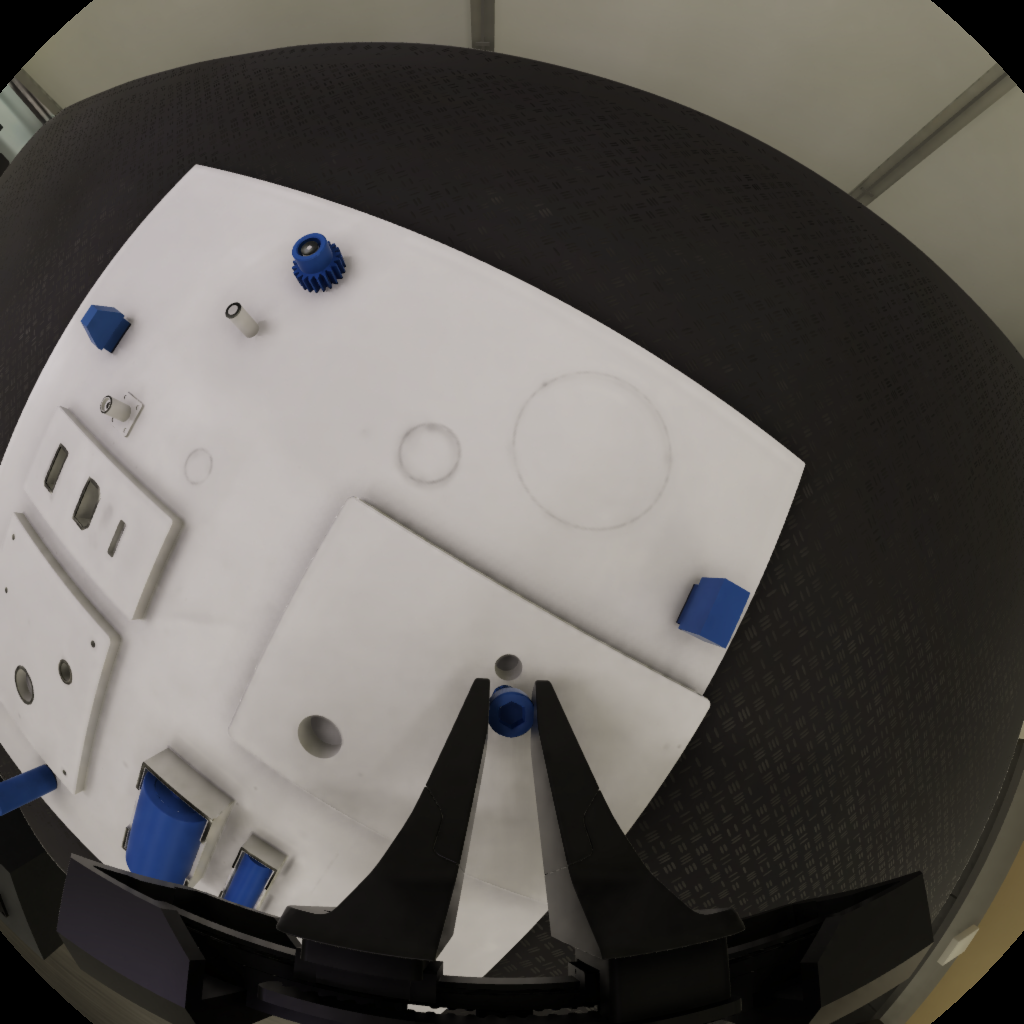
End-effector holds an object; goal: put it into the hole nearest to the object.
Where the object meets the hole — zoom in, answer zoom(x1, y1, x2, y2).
zoom(440, 620, 580, 760)
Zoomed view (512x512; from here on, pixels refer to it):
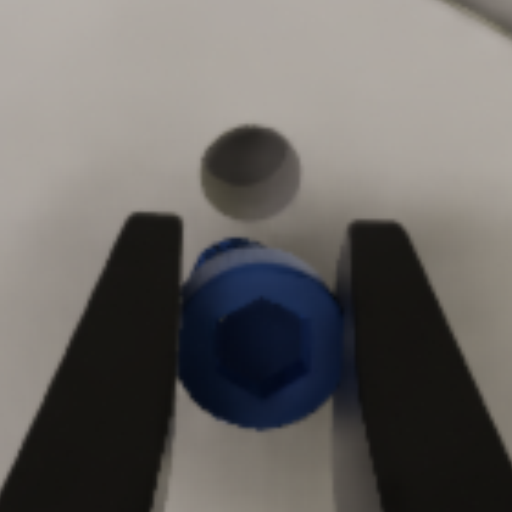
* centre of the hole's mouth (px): (250, 174)
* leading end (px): (236, 281)
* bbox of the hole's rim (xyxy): [201, 126, 300, 221]
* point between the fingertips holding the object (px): (251, 244)
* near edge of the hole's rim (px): (241, 127)
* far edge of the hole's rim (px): (260, 220)
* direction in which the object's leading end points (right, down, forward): [-0.08, 0.23, 0.97]

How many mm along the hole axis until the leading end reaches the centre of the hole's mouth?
Unclear when looking along the axis: about 4 to 20 mm. A side view would settle it.
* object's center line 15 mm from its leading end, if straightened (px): (245, 335)
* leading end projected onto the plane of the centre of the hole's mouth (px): (233, 263)
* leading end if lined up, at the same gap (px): (254, 189)

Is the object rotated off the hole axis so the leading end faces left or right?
left

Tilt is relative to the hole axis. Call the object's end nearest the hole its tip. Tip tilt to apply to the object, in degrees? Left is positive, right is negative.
-2°

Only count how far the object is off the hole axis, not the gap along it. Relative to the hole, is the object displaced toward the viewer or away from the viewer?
Away from the viewer

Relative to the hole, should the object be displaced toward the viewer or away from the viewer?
Toward the viewer

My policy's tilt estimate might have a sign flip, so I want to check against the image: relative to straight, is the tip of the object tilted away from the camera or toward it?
The tip is tilted away from the camera.
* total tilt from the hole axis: 7°
